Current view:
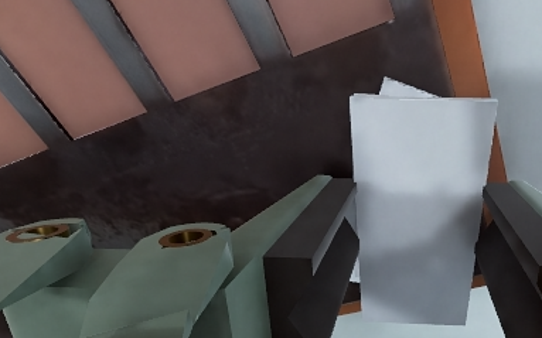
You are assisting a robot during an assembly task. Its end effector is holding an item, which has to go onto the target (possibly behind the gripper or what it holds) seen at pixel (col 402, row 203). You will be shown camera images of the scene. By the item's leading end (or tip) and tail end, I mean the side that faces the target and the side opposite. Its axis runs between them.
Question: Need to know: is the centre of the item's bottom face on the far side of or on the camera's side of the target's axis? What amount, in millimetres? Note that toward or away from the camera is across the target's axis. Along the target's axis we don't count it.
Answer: 7 mm to the camera's side
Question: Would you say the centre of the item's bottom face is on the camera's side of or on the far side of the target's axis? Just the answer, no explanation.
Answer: camera's side
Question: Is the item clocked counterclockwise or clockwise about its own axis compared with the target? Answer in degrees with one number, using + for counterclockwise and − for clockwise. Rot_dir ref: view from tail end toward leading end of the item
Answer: 3
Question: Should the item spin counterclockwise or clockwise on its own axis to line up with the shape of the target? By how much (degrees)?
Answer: 3 degrees clockwise
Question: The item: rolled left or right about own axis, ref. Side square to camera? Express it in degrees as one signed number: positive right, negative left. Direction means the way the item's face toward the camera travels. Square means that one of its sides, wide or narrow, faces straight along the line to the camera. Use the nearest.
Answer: 2
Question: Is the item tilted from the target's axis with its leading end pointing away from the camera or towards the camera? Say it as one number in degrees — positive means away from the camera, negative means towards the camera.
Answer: 1
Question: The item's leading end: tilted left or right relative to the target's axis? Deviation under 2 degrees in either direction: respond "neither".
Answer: neither
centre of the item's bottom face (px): (417, 227)
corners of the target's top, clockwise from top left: (352, 94), (467, 101), (439, 284), (354, 277)
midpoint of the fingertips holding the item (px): (418, 216)
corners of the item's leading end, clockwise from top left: (350, 95), (496, 98), (464, 321), (363, 317)
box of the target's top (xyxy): [352, 94, 467, 284]
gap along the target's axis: 26 mm
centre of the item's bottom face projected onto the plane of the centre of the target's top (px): (417, 186)
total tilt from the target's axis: 1 degree
